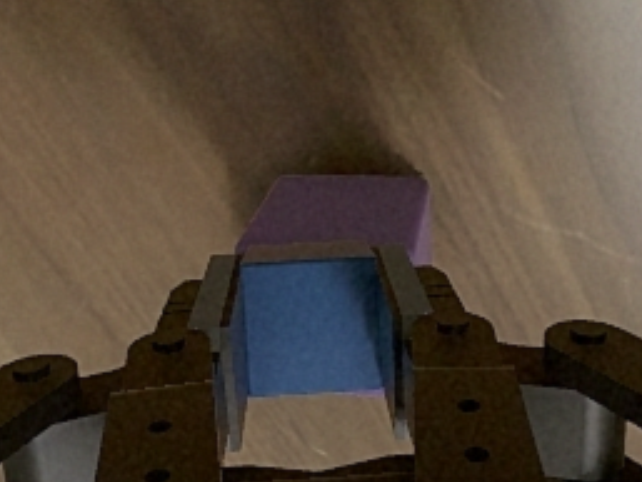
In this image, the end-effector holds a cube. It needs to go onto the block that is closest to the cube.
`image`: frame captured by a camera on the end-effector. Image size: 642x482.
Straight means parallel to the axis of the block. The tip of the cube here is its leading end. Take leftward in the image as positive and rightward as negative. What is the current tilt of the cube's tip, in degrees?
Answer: 6°
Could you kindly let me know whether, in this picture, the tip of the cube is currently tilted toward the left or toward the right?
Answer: The tip is tilted toward the left.
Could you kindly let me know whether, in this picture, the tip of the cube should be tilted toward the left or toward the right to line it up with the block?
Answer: The tip should be tilted toward the right.
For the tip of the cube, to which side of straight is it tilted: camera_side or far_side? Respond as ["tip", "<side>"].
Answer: ["tip", "far_side"]
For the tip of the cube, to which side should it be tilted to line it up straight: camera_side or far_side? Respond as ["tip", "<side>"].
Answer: ["tip", "camera_side"]
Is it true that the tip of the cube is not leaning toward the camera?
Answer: Yes
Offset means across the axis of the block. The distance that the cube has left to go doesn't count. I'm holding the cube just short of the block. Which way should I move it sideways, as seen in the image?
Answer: Right.
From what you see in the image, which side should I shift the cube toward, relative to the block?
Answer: The right
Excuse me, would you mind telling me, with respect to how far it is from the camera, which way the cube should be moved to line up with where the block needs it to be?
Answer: Farther from the camera
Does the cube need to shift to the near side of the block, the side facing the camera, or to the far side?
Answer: far
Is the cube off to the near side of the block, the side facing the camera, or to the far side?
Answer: near
